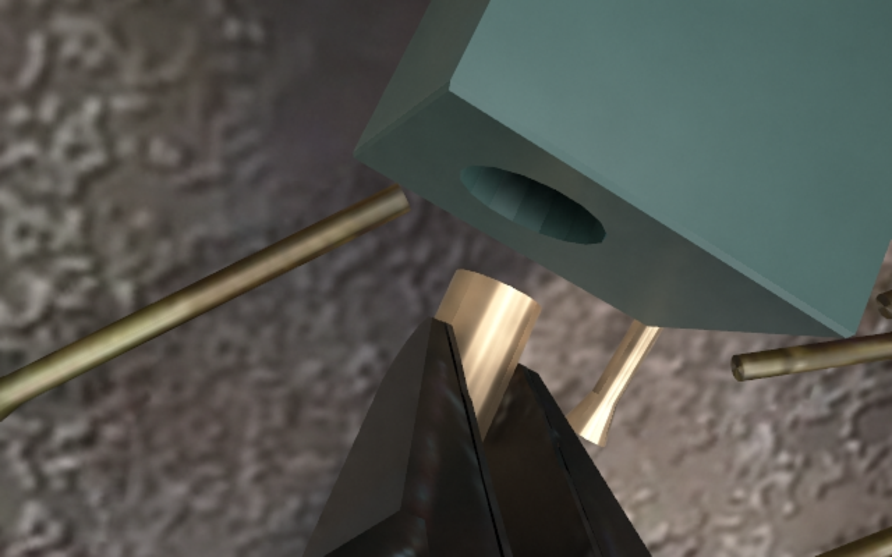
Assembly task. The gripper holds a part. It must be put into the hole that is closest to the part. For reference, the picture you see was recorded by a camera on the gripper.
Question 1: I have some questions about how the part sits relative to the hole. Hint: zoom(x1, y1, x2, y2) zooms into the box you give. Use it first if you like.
zoom(430, 100, 710, 380)
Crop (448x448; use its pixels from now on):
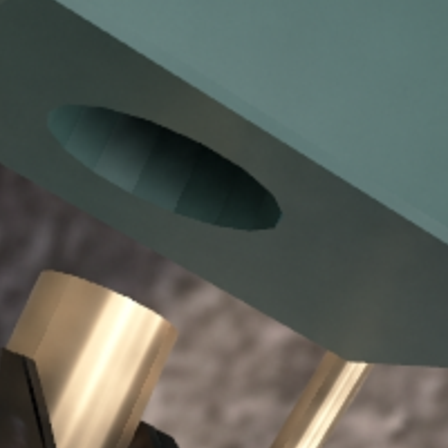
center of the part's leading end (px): (109, 304)
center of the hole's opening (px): (162, 170)
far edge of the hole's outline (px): (148, 201)
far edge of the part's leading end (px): (104, 314)
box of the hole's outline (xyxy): [48, 104, 283, 231]
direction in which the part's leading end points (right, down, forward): [0.42, -0.90, 0.15]
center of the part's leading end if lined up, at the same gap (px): (105, 292)
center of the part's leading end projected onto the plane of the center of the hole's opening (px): (164, 185)

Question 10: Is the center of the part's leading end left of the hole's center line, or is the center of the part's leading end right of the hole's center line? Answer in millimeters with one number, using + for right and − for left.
0

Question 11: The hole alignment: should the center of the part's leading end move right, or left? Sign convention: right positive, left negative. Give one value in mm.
0

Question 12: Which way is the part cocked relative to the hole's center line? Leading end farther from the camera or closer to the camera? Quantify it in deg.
closer, 1 degree

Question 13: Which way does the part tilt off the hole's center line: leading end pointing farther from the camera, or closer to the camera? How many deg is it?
closer, 1 degree

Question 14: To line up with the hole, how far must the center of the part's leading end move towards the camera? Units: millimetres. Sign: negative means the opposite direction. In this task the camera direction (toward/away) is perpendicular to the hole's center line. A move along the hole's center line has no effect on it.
2

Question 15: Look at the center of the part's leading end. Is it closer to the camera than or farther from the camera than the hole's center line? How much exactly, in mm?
farther, 2 mm
